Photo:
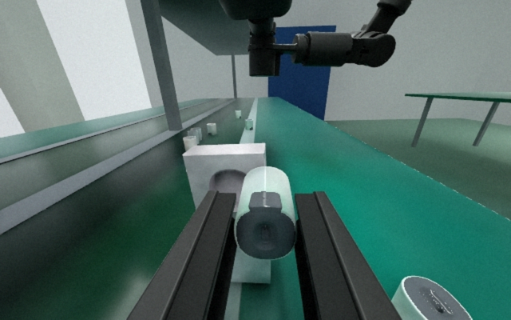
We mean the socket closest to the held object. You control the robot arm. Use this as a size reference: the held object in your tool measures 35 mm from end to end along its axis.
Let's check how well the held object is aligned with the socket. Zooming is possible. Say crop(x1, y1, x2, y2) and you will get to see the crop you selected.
crop(160, 90, 340, 270)
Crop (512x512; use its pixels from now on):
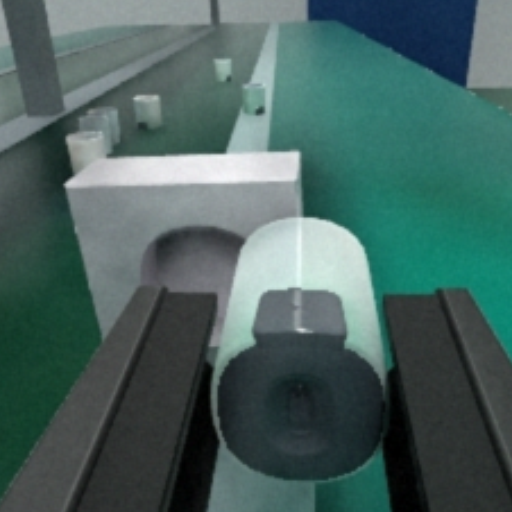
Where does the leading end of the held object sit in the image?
(302, 281)
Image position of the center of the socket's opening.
(205, 289)
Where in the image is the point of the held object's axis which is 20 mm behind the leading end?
(301, 345)
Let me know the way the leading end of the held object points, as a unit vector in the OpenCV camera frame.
[0.07, -0.39, 0.92]
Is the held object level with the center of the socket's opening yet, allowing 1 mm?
yes
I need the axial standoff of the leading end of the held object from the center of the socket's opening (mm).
0
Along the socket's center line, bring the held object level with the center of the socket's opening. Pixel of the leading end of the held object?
(302, 281)
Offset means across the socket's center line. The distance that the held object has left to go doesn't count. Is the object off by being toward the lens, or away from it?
Toward the lens, 7 mm.
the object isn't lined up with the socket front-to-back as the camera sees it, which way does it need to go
back, away from the camera
